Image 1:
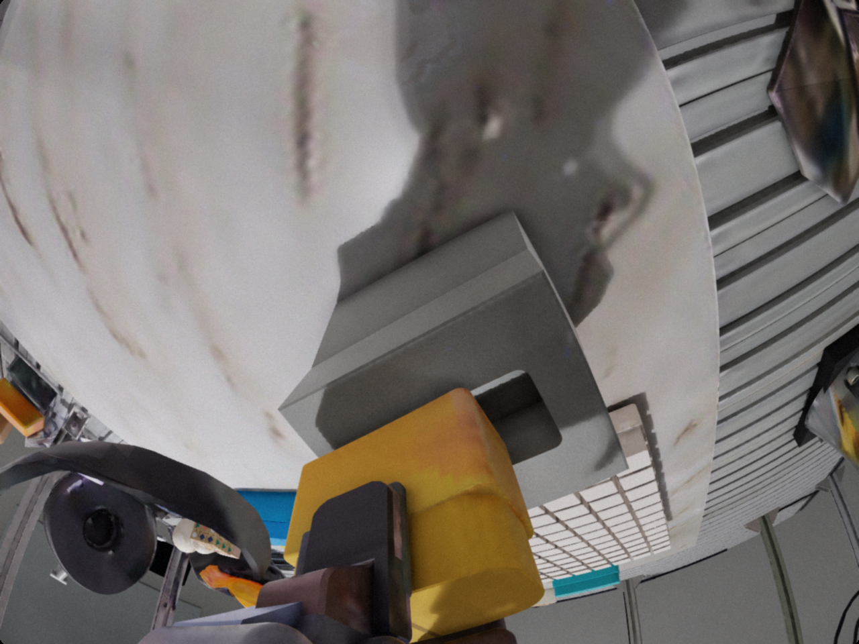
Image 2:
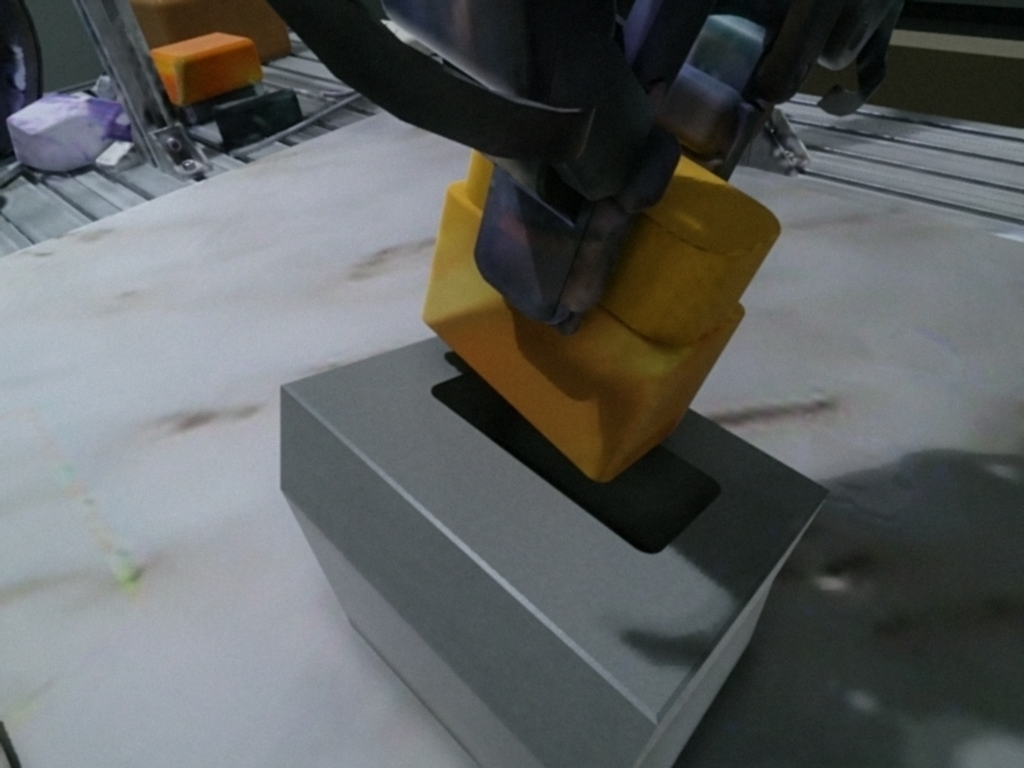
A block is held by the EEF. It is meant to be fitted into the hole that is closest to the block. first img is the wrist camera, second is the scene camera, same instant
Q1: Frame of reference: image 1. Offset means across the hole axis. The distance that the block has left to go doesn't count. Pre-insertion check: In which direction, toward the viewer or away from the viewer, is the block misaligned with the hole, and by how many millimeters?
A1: Away from the viewer, 5.0 mm
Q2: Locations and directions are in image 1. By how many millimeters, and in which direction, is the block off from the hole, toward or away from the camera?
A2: 5.0 mm away from the camera
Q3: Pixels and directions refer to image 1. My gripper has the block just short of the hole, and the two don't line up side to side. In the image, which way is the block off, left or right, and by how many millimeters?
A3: Left, 16.8 mm
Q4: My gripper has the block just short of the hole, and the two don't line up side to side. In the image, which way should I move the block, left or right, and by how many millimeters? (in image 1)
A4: Right, 16.8 mm
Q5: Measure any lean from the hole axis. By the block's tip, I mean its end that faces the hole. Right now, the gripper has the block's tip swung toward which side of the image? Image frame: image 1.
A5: Left
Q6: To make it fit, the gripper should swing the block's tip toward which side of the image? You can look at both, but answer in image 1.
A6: Right
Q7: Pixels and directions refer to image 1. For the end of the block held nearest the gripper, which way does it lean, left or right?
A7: right
